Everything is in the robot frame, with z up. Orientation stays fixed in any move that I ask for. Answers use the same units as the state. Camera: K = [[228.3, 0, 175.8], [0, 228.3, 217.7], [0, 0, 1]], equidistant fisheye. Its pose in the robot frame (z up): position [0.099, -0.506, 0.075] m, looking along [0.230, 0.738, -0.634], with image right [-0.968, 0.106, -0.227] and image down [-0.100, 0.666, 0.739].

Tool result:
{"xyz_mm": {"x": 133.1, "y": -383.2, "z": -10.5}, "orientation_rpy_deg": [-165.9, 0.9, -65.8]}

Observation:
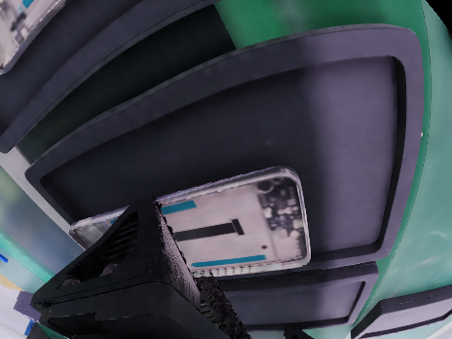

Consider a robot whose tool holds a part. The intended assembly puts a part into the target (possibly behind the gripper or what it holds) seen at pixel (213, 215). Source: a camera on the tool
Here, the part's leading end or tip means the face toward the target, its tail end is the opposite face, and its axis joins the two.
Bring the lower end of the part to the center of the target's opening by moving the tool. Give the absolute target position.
{"x": 109.8, "y": -403.5, "z": -17.4}
